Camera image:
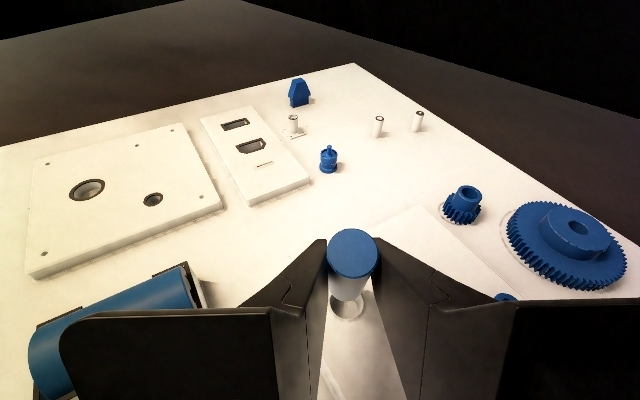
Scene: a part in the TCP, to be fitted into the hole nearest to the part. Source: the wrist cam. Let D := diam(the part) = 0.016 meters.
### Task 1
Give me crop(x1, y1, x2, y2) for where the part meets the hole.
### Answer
crop(270, 160, 470, 360)
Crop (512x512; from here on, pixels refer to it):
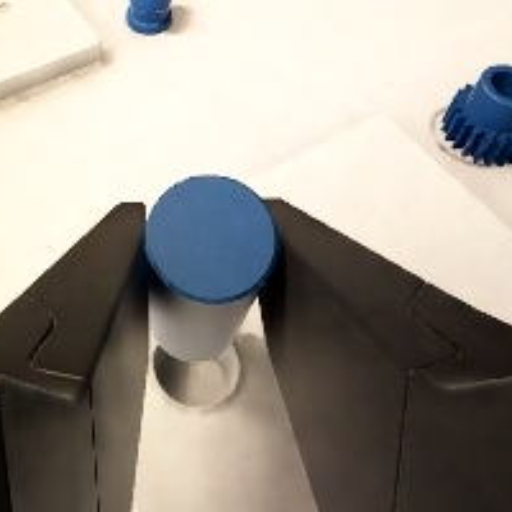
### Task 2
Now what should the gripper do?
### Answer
Tilt the part's top 15 deg farther from the camera, pivoting on its leading end. Move the part 2 mm right. Then slide it straight in.
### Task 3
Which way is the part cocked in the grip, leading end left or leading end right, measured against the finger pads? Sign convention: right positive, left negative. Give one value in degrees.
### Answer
0
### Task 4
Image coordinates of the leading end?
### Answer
(193,315)
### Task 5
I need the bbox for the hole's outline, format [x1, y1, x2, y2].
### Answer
[154, 323, 238, 406]
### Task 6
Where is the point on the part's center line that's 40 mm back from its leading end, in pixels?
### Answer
(207,255)
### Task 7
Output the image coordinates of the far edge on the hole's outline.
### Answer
(204,324)
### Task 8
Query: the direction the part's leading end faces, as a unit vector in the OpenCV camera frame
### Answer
[0.03, 0.46, 0.89]
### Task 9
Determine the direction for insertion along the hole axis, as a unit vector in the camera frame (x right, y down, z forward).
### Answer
[-0.02, 0.67, 0.74]
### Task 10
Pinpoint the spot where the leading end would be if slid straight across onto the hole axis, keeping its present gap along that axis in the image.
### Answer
(206,319)
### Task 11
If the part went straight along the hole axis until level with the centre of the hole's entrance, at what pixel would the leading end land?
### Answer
(184,360)
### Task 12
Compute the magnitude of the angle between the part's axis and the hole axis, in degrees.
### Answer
15 deg
